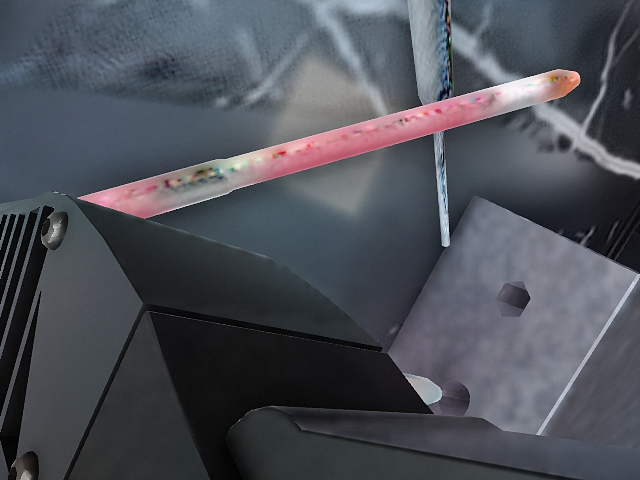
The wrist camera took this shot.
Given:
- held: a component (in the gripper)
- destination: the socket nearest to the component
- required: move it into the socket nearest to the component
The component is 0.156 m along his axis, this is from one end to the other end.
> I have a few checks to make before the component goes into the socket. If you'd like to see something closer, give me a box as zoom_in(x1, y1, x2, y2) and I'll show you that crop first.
zoom_in(410, 330, 510, 430)
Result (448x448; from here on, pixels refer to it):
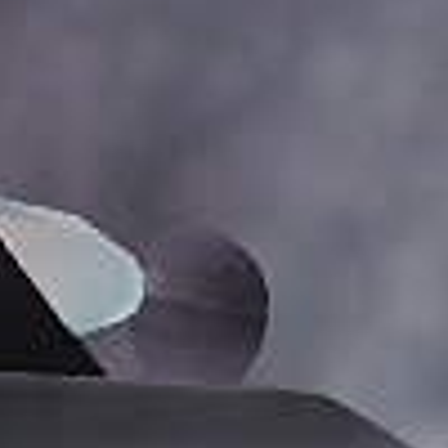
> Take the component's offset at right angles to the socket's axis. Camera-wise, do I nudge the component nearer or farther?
nearer
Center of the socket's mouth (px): (196, 308)
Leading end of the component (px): (118, 286)
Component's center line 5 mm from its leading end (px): (63, 274)
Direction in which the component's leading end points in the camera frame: [0.78, 0.29, 0.55]
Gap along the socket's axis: 4 mm
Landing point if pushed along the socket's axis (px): (168, 295)
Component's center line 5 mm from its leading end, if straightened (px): (60, 274)
